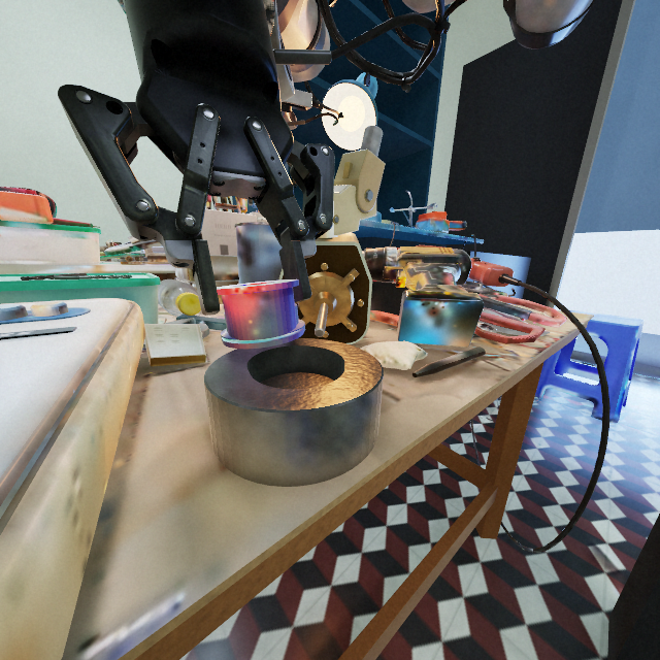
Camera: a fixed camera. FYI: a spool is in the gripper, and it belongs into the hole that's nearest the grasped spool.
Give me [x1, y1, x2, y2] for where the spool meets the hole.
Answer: [160, 200, 400, 440]
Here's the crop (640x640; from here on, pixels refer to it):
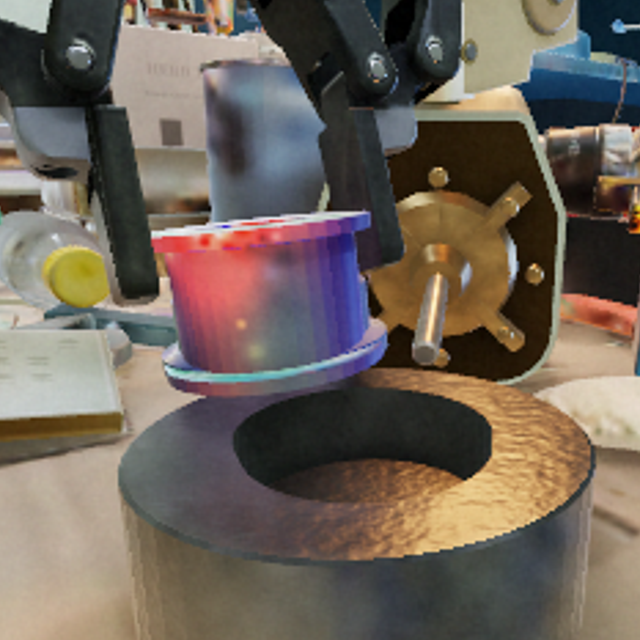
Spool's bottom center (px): (280, 359)
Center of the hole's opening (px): (367, 433)
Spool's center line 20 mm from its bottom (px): (267, 278)
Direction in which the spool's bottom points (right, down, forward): [0.09, 0.96, 0.25]
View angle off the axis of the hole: 67°
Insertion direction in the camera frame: [-0.02, 0.96, 0.27]
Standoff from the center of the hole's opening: 8.4 mm
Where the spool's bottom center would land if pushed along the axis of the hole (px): (281, 391)
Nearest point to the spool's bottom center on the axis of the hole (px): (366, 396)
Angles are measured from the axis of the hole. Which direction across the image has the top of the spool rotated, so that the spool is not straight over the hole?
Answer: Left
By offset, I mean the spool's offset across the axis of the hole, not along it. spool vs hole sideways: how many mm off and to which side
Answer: 18.9 mm, left
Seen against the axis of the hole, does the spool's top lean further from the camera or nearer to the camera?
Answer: Further
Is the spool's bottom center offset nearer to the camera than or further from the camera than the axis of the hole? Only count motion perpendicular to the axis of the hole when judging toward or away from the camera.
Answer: Further
